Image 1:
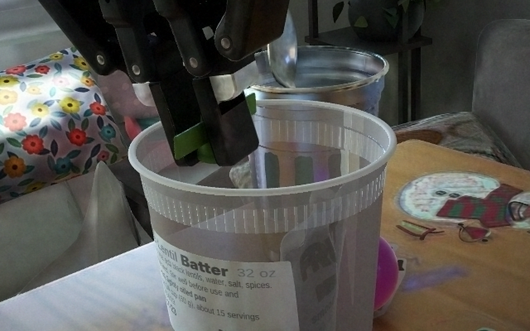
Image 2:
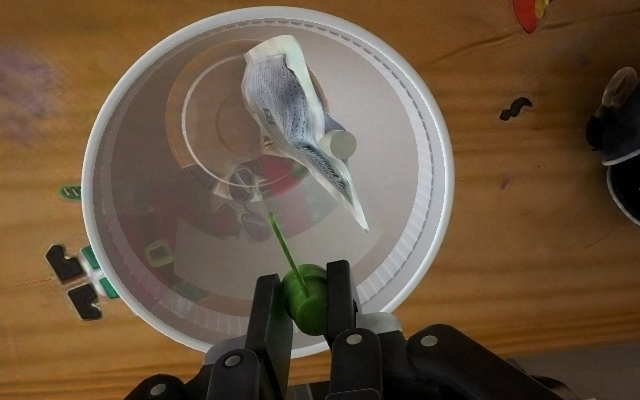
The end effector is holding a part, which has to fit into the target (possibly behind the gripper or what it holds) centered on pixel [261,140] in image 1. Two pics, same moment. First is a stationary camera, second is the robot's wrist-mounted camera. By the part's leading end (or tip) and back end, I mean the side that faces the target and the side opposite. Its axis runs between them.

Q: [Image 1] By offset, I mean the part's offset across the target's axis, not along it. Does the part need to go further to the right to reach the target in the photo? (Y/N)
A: Y
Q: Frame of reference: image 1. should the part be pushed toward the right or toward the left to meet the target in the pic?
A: toward the right
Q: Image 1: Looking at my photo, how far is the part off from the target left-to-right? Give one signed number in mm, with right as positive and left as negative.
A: -18.3 mm
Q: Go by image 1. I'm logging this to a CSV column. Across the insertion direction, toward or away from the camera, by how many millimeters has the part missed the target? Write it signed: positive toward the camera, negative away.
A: 25.2
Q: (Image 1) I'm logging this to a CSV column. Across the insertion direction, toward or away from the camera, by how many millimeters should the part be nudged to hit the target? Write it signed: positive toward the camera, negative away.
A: -25.2
